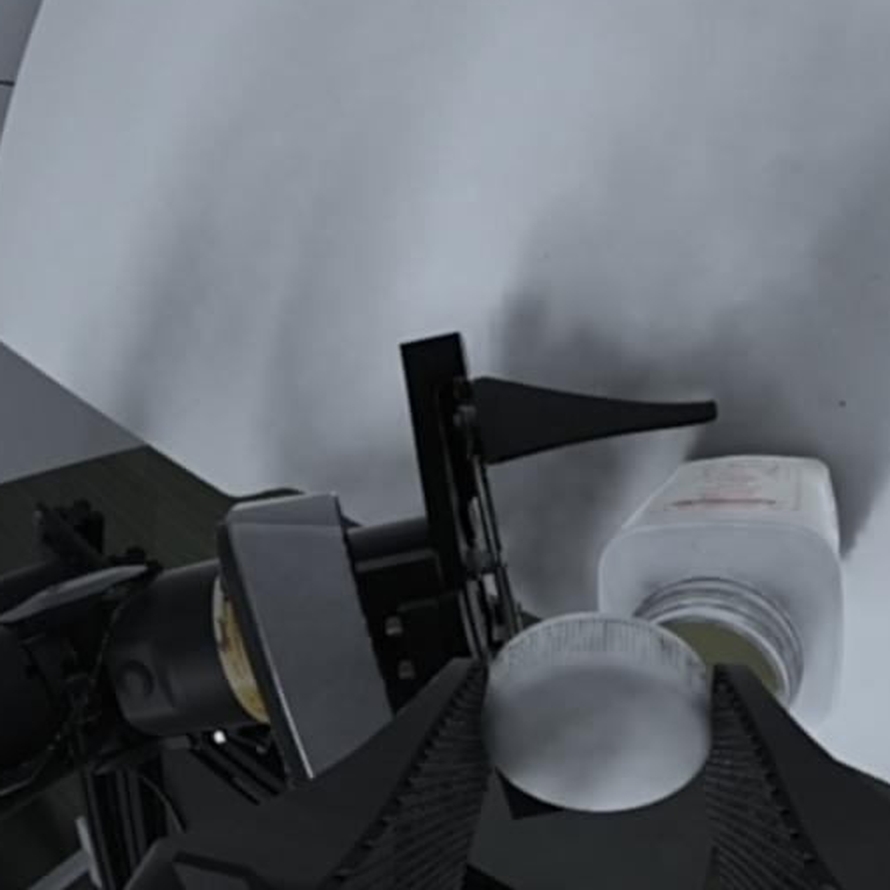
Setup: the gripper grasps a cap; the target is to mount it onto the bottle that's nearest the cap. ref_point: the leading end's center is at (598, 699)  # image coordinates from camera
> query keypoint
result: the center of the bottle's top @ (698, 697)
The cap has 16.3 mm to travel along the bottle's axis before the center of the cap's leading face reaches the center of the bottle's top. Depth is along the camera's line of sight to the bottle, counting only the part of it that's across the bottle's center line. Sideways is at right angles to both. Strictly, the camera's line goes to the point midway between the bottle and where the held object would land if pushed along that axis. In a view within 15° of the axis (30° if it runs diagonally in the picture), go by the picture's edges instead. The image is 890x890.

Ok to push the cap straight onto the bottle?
No. Swing the cap's back end 19° to the left and 9° nearer to the camera, pivoting on its leading end. Move the cap 16.9 mm to the right. Then guide it straight on.
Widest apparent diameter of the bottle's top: 177 px
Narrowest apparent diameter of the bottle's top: 152 px
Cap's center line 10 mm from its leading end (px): (597, 740)
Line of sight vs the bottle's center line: 31°
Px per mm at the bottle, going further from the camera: 4.3
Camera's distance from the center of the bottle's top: 13.6 cm
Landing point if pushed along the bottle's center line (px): (623, 659)
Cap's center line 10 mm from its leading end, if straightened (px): (580, 727)
